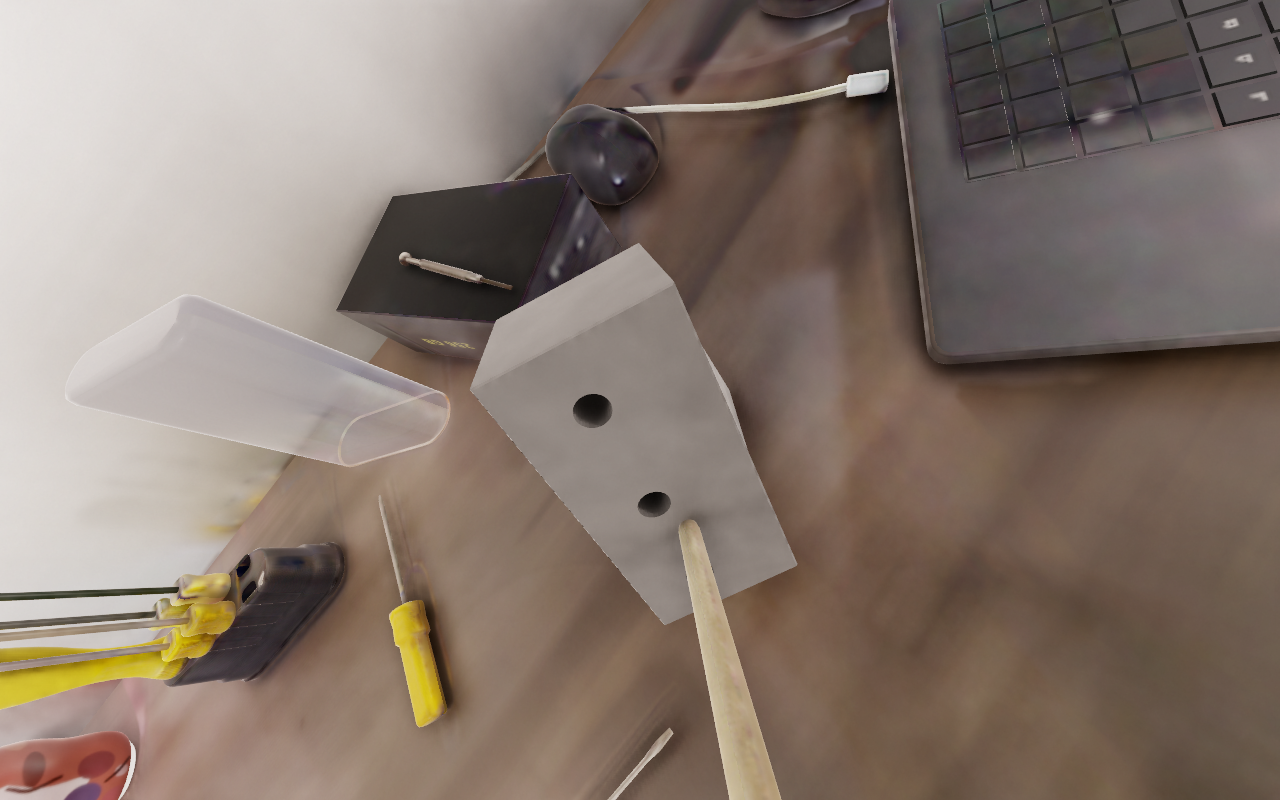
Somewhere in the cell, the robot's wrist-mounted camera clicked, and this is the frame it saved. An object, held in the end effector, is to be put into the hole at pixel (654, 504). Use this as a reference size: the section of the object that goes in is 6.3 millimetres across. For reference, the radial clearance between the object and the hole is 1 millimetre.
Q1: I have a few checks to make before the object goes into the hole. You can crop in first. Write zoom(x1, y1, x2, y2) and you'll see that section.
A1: zoom(580, 440, 740, 600)
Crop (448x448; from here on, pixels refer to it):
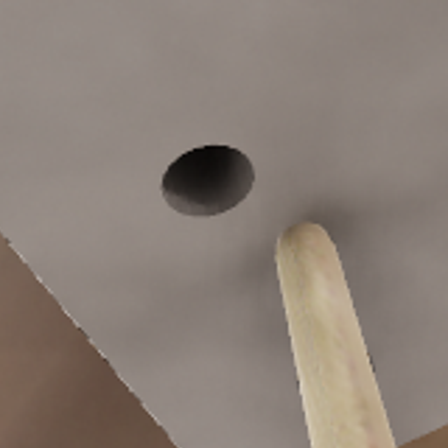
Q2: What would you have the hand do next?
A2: Swing the object's back end 4.2° right, pivoting on its leading end. Move the object 6.6 mm left and 9.3 mm to the near side. Then push it straight in.
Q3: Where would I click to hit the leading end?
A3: (300, 234)
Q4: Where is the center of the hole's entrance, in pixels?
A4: (208, 181)
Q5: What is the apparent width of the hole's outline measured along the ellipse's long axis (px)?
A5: 95 px
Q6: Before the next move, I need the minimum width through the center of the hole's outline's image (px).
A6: 69 px
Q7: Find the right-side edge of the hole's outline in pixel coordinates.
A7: (253, 167)
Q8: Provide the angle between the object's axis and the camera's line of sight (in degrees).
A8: 47.4°
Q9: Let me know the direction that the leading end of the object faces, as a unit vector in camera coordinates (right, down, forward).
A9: [-0.09, -0.50, 0.86]
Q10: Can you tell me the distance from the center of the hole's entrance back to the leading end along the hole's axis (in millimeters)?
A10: 0.5 mm
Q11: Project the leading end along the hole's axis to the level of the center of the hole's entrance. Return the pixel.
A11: (299, 230)
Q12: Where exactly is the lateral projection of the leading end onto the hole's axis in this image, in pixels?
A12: (209, 185)
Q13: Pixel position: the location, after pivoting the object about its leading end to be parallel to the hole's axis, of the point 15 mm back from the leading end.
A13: (347, 369)
